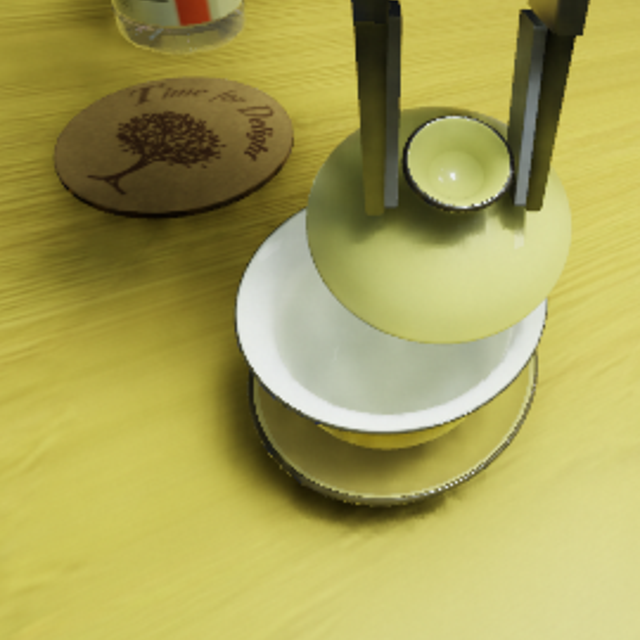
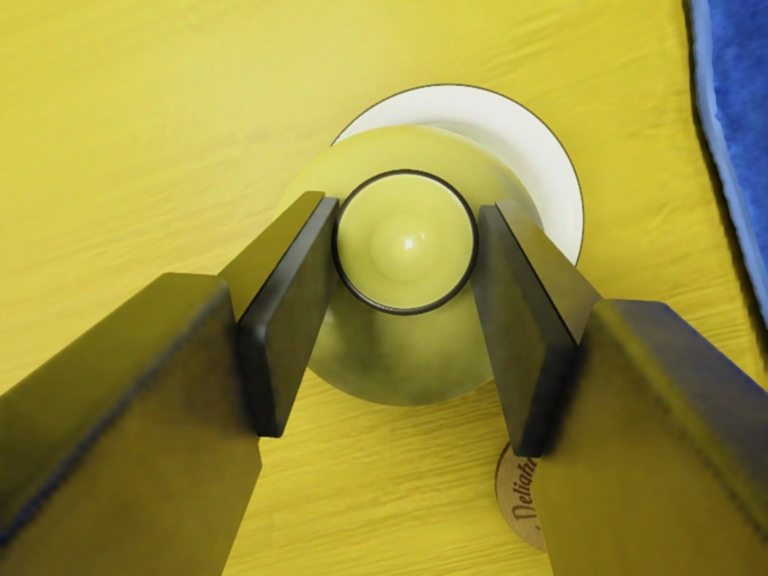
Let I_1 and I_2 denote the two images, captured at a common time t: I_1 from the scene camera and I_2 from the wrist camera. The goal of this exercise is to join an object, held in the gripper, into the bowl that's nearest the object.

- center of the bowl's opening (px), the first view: [400, 286]
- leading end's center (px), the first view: [445, 215]
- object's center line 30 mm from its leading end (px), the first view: [459, 163]
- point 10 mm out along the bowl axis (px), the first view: [401, 266]
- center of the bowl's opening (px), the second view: [442, 235]
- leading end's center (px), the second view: [404, 262]
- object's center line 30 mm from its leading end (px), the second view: [404, 242]
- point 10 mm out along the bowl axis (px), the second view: [445, 238]
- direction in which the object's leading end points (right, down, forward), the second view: [0.05, 0.07, 1.00]
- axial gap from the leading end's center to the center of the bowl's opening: 25.4 mm
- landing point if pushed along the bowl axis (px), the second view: [404, 250]
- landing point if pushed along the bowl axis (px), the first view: [440, 269]

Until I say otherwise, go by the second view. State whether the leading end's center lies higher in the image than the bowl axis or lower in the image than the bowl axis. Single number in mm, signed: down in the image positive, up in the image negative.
+5.2

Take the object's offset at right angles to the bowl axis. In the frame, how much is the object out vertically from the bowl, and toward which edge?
5.2 mm, toward the bottom edge

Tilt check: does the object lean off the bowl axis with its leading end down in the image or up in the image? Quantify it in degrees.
down, 17 degrees

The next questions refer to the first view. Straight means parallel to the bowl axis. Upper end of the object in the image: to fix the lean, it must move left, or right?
left
